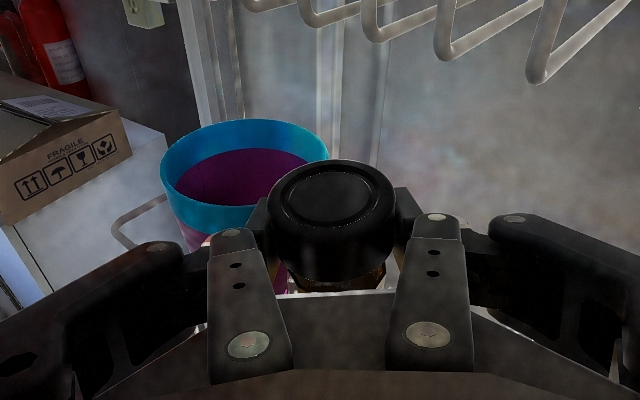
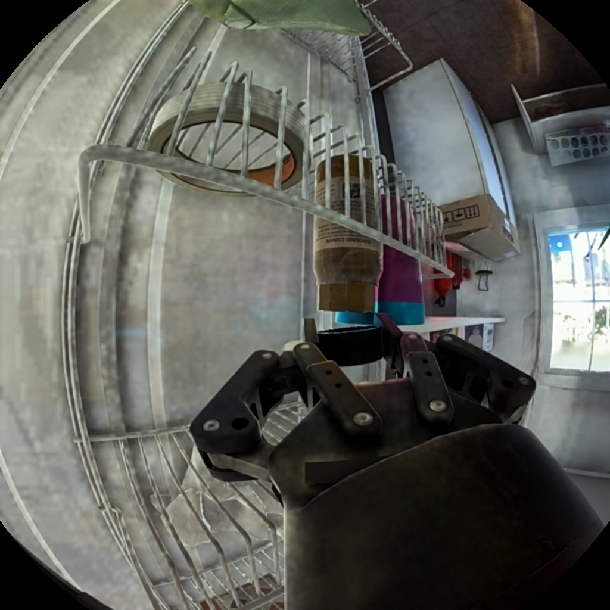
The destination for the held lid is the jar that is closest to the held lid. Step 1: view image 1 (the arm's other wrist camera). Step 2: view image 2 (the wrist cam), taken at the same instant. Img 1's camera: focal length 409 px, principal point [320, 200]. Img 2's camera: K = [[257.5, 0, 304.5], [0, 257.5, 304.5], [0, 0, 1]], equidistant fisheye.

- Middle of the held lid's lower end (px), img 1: [334, 235]
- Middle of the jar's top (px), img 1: [336, 260]
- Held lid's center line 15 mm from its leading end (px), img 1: [331, 204]
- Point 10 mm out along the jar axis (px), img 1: [337, 241]
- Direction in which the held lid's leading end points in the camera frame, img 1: [0.11, 0.77, 0.63]
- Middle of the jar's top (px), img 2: [347, 311]
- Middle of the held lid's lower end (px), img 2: [347, 329]
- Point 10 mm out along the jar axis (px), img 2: [346, 327]
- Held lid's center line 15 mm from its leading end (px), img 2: [349, 352]
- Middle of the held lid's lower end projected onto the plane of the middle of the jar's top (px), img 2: [348, 311]
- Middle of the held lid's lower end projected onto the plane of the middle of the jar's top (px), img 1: [333, 256]
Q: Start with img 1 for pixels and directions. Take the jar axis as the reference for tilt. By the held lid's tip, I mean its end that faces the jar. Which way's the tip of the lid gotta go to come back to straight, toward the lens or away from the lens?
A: Toward
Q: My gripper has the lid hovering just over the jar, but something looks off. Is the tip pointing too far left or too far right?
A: Too far right.
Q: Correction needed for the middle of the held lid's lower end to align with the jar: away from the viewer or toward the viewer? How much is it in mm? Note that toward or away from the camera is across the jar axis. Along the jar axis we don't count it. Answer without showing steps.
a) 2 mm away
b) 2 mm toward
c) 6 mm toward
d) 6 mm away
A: b
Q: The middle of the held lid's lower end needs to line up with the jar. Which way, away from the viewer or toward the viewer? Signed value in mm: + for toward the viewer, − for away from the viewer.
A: 2
